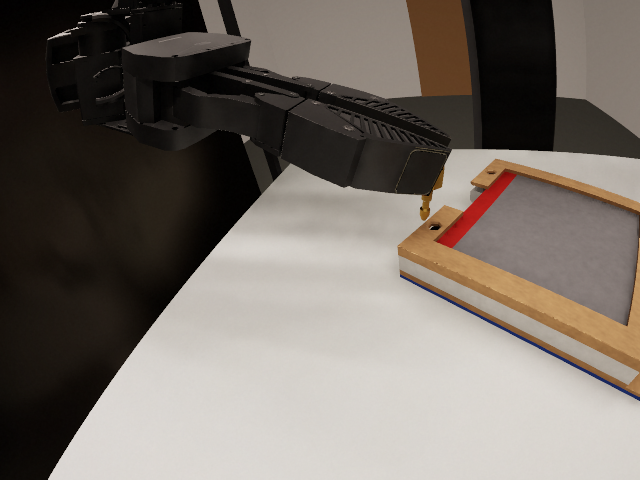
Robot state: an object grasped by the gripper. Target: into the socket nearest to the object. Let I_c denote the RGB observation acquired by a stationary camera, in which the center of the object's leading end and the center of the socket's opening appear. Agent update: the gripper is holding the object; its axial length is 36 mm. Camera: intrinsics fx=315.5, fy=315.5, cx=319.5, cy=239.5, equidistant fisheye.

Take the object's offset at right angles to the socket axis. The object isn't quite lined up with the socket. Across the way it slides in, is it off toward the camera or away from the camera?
toward
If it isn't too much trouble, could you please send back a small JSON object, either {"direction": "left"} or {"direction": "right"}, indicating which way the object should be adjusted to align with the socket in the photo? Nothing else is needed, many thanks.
{"direction": "right"}
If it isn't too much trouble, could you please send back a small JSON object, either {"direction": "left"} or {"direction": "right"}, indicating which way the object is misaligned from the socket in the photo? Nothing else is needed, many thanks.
{"direction": "left"}
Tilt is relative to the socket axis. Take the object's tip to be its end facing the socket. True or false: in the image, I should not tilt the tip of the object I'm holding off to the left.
True
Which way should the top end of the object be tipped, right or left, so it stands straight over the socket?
It should be tipped left.
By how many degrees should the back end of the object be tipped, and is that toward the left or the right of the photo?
9°, toward the left.
